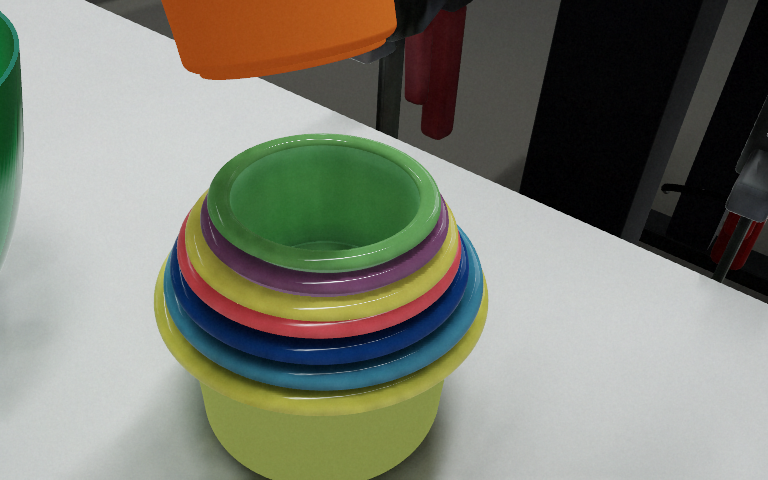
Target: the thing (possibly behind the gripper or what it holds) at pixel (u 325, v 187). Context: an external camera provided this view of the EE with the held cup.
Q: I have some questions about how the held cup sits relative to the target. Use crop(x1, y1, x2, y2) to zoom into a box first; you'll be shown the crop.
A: crop(90, 0, 530, 440)
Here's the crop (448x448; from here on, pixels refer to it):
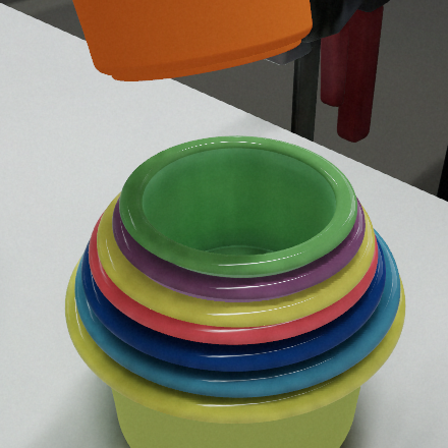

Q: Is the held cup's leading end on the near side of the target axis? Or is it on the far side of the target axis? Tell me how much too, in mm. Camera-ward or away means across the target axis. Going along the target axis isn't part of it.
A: Near side, 6.4 mm

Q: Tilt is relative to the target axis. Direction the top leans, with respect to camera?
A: Away from the camera.

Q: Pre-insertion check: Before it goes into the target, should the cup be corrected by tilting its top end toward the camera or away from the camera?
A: Its top end should be tilted 16° toward the camera.

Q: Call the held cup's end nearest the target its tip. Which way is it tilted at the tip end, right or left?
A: right

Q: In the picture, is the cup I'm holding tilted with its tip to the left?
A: No
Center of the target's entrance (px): (240, 191)
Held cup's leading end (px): (207, 58)
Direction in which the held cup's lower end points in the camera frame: [0.16, 0.90, 0.40]
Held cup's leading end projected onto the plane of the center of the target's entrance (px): (210, 207)
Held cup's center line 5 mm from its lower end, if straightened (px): (206, 32)
